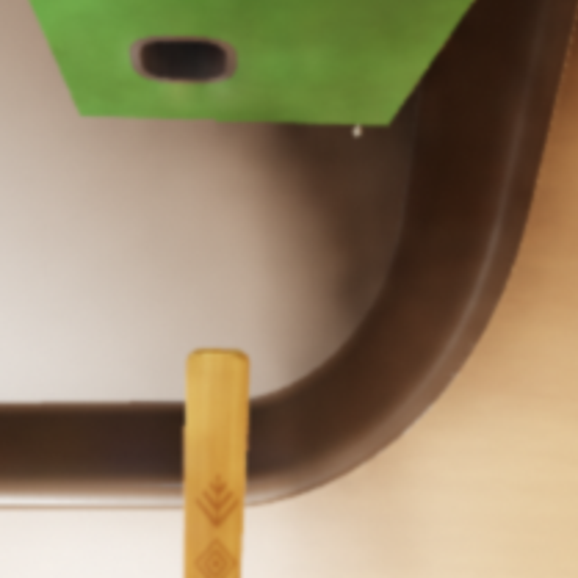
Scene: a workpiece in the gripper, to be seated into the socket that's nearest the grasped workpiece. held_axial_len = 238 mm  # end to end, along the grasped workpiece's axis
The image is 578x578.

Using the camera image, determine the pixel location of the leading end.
(218, 350)
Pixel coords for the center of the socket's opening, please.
(183, 61)
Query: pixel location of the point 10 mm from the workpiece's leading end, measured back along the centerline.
(215, 448)
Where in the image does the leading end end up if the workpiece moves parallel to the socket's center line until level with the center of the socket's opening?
(227, 81)
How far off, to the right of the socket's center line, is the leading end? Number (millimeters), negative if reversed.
4.0
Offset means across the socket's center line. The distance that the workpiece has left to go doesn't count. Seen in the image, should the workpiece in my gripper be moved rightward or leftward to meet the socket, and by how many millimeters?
Leftward, 4.0 mm
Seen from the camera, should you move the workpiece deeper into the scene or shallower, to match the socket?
Shallower
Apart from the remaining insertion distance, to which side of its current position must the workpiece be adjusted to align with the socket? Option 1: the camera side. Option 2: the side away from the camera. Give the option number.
1
